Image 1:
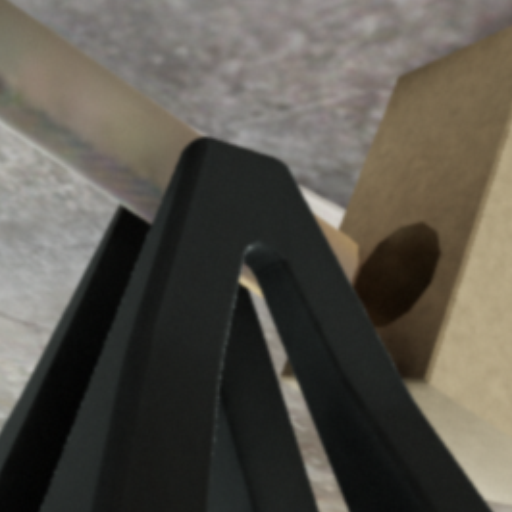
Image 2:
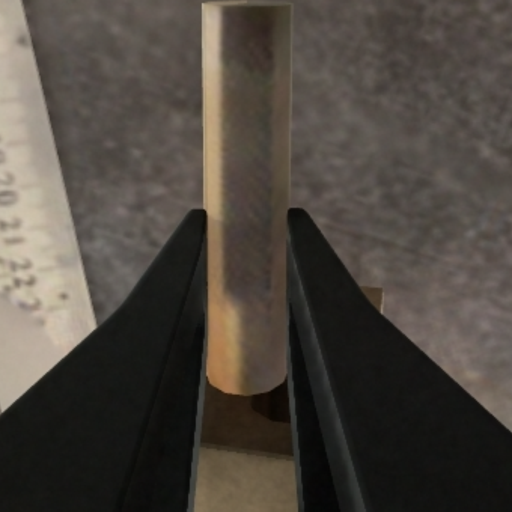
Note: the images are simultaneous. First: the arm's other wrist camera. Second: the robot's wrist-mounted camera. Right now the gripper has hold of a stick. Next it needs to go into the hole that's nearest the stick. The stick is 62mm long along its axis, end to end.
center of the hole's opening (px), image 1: (393, 275)
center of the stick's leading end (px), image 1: (324, 279)
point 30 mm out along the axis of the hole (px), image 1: (216, 154)
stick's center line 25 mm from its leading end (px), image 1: (181, 183)
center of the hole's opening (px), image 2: (294, 392)
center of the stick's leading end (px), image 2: (246, 370)
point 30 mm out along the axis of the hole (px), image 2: (295, 228)
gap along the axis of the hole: 5.0 mm
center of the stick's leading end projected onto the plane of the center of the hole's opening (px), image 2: (247, 397)
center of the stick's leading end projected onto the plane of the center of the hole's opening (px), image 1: (351, 297)

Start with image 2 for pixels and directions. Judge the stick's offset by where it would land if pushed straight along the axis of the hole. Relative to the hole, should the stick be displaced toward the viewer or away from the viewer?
Away from the viewer

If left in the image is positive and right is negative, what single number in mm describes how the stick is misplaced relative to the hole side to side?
+8.1 mm

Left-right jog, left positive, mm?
-8.1 mm

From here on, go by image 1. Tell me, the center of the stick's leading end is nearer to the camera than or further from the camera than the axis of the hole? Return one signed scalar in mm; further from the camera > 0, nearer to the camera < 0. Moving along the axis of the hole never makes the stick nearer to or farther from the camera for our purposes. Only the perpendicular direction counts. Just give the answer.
5.8

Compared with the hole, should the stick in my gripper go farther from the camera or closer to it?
It should go closer to the camera.

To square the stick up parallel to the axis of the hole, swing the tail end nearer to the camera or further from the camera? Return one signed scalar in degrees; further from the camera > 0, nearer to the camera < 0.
0

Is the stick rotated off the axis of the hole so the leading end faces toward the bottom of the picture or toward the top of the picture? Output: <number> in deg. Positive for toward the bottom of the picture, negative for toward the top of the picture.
0
